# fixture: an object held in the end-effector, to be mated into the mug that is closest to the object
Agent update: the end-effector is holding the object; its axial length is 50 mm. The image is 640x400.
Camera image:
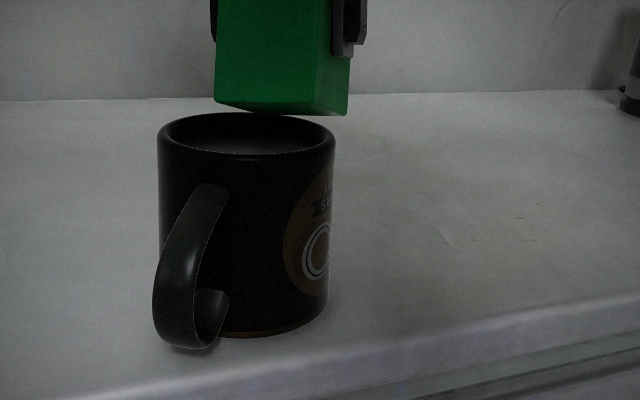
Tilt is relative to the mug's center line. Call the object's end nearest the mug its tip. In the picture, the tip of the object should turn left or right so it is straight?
right
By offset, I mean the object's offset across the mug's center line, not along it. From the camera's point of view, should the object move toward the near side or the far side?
Toward the far side.
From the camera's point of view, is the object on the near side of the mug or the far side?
The near side.
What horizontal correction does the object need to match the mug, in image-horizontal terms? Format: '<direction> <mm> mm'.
left 16.8 mm
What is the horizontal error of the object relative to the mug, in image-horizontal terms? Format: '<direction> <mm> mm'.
right 16.8 mm
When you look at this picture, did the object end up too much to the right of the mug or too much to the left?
right
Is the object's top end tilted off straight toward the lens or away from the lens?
Away from the lens, 18.6 degrees.
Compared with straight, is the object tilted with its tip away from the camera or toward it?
It's tilted with its tip toward the camera.
